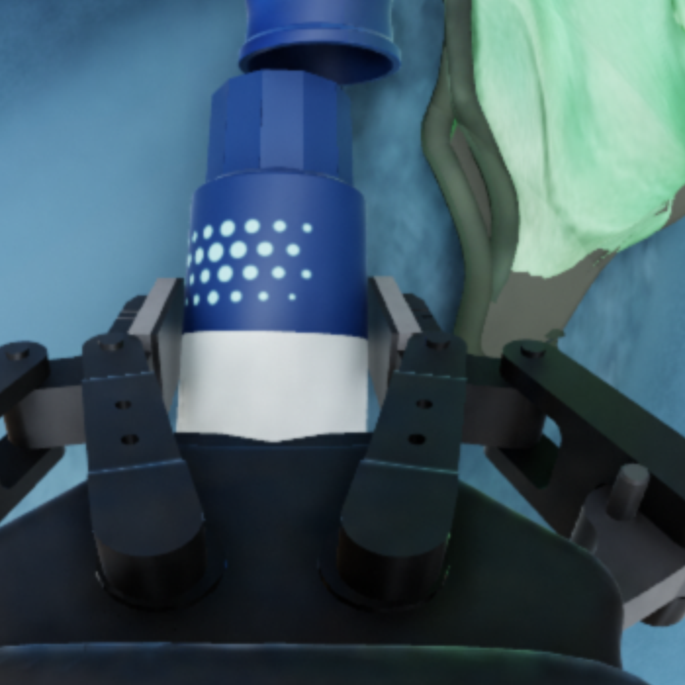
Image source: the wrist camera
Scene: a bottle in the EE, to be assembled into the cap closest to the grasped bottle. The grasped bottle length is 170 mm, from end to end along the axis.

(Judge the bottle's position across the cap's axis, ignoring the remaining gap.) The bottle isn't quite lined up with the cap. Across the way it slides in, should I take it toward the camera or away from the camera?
toward
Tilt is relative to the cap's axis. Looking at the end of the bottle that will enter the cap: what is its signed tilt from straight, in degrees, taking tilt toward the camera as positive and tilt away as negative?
-15°
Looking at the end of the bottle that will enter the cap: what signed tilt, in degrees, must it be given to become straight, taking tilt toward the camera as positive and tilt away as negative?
15°
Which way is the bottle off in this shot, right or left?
It's off to the left.
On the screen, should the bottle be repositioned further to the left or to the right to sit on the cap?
It should be repositioned further to the right.
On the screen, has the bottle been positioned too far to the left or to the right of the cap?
It has been positioned too far to the left.
